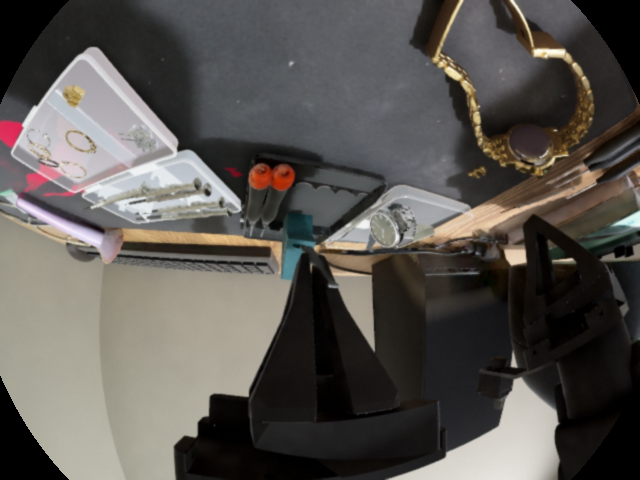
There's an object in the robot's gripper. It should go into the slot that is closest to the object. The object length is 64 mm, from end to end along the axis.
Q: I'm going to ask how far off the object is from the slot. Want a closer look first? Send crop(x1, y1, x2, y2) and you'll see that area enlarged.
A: crop(260, 210, 360, 310)
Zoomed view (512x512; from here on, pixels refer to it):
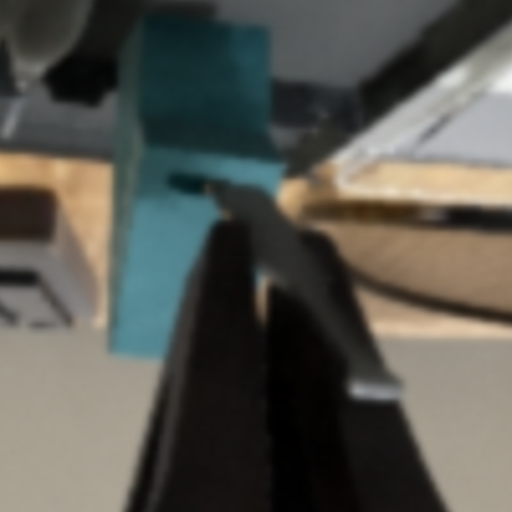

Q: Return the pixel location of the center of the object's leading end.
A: (234, 187)

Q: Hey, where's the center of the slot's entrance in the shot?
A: (197, 186)

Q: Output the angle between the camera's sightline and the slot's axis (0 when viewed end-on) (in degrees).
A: 19 degrees

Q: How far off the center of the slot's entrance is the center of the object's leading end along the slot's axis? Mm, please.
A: 14.9 mm

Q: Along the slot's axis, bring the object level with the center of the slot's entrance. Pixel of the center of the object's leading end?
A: (220, 151)

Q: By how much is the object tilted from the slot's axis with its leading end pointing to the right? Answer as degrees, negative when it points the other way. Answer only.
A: -4

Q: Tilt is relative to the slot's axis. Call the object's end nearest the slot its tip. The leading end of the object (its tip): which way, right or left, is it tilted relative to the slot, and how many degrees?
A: Left, 4°

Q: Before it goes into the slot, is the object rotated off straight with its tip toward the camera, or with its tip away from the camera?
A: It's rotated with its tip away from the camera.

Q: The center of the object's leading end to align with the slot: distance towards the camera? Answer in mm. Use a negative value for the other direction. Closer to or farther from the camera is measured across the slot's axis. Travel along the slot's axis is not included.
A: -3.6

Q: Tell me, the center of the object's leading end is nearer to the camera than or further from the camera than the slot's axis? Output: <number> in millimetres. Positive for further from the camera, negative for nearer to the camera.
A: -3.6

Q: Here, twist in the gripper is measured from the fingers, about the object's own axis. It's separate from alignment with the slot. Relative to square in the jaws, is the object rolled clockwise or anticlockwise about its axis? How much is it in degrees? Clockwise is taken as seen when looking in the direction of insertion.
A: 0 degrees

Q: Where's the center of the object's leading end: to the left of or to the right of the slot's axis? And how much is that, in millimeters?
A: Right, 4.3 mm

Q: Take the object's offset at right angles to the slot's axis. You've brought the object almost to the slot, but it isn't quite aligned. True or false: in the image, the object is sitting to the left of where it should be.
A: False
